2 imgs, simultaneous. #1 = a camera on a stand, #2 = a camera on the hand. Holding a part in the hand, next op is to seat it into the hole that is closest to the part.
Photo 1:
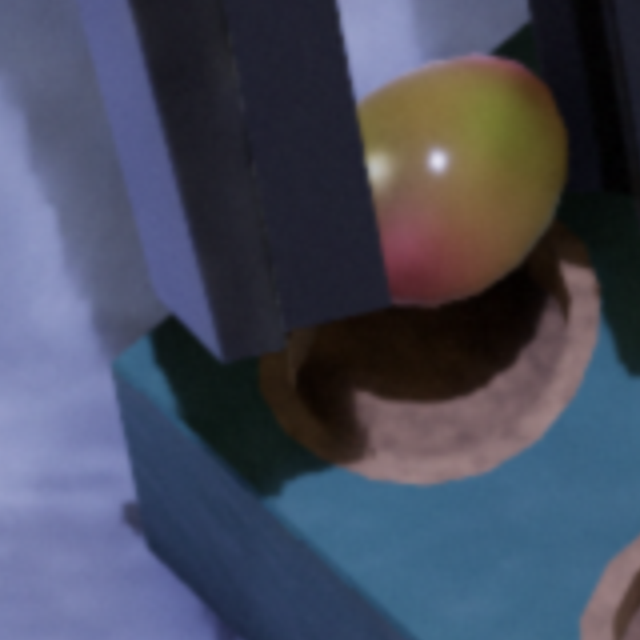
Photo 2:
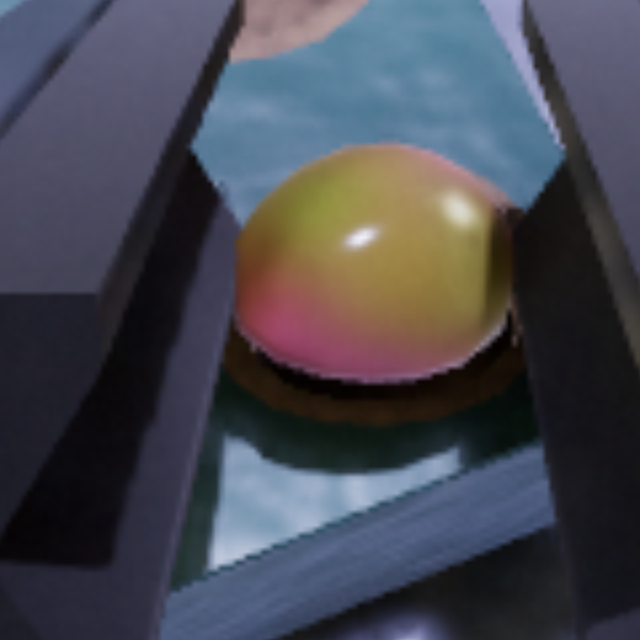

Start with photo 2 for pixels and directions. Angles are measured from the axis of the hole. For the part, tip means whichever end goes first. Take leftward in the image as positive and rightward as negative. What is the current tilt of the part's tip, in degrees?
8°

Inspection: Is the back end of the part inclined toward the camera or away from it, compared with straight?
The back end is inclined 6° away from the camera.

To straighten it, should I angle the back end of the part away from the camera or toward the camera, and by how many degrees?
Toward the camera, 6 degrees

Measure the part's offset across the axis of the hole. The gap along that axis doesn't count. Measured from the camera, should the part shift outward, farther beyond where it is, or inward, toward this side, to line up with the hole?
Outward

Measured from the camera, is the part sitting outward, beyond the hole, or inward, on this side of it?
Inward

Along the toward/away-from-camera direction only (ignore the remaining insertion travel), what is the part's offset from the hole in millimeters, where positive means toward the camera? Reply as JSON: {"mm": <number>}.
{"mm": 5}

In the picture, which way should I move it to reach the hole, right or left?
right

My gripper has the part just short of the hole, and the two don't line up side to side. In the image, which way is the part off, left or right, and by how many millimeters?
Left, 2 mm

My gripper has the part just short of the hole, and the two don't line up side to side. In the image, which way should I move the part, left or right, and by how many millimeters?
Right, 2 mm
